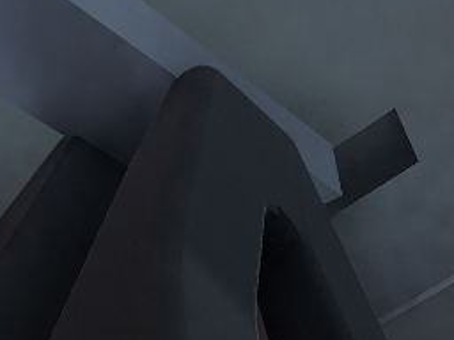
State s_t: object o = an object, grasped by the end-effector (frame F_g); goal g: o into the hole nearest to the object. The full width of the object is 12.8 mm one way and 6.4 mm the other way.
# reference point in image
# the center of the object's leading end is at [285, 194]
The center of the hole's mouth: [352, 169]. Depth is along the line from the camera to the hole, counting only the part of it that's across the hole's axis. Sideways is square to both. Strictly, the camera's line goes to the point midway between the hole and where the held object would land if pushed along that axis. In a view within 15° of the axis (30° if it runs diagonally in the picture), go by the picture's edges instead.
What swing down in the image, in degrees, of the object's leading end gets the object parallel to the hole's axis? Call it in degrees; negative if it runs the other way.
-1
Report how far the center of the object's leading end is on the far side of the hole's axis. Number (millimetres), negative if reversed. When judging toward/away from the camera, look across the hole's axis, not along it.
1.9
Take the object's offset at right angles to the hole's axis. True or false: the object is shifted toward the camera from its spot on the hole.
False
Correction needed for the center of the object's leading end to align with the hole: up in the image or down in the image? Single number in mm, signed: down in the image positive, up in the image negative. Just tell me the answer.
-6.2
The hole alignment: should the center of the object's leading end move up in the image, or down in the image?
Up
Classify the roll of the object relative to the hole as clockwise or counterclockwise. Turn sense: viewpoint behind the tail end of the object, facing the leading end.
Clockwise
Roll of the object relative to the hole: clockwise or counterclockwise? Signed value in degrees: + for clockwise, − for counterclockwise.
8
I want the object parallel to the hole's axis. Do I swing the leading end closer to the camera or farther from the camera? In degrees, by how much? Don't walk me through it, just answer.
1° farther
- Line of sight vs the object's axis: 43°
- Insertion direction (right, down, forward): [0.63, 0.42, 0.66]
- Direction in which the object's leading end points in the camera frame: [0.63, 0.44, 0.64]
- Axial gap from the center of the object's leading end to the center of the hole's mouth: 4.3 mm
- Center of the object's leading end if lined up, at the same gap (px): [330, 153]
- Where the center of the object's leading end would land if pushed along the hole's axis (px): [307, 208]
